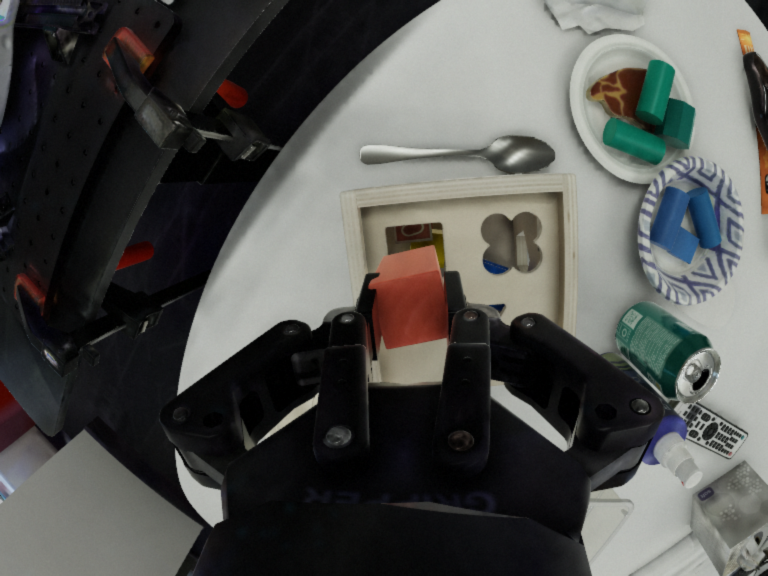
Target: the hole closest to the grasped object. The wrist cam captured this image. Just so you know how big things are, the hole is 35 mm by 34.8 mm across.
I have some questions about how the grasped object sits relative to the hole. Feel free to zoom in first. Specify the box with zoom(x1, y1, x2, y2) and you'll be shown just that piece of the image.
zoom(340, 180, 480, 320)
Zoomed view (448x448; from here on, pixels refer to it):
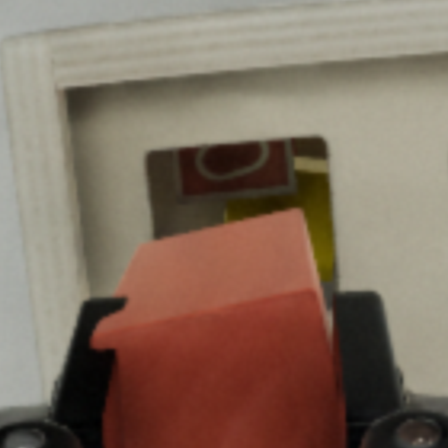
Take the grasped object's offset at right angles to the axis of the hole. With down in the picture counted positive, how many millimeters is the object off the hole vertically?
7.6 mm
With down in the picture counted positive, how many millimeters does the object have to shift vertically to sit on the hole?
-7.6 mm
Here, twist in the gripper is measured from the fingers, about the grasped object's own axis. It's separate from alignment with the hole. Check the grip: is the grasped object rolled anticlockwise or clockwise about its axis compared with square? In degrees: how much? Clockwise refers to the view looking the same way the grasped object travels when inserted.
11.2° anticlockwise
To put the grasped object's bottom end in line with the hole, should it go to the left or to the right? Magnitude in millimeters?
0.6 mm right
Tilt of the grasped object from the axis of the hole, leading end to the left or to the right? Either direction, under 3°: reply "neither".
neither
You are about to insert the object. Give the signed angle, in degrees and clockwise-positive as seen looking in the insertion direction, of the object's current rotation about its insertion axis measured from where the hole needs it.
-8.7°
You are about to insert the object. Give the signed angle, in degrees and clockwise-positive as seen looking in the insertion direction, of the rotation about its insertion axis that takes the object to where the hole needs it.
+8.7°
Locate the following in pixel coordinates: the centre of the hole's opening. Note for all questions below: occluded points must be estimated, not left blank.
[243, 233]
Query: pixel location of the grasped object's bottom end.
[239, 305]
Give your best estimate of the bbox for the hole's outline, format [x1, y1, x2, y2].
[142, 134, 341, 330]
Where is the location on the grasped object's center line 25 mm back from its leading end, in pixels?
[234, 345]
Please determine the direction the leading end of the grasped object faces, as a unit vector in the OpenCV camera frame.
[0.10, -0.27, 0.96]
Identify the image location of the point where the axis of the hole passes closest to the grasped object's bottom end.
[243, 262]
